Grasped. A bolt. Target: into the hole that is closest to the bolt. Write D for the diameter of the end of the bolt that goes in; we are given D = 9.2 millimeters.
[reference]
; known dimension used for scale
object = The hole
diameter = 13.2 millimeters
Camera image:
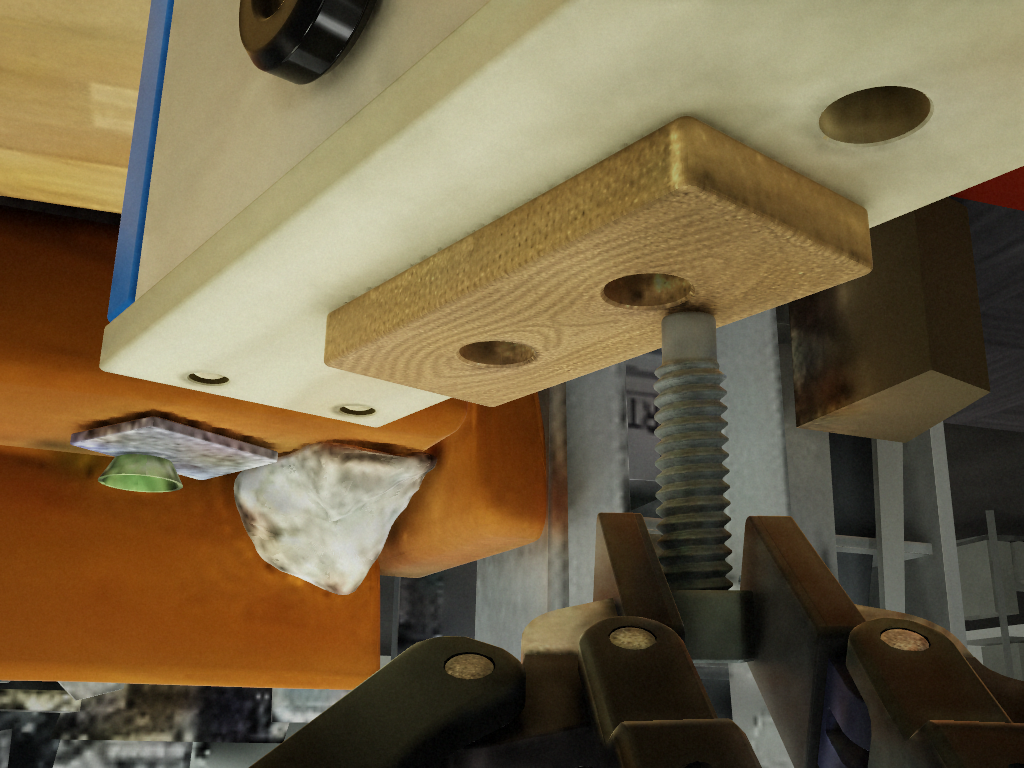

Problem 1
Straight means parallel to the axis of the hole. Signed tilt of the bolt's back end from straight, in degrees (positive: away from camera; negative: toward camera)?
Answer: +7°
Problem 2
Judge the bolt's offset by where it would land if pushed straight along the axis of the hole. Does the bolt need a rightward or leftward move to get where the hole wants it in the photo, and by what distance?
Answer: Leftward, 6.1 mm
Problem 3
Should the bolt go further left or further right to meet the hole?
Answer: left
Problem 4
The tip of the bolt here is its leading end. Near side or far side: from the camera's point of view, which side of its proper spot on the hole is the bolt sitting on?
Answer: Far side
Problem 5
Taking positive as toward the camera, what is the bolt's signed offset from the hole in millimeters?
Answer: -8.9 mm
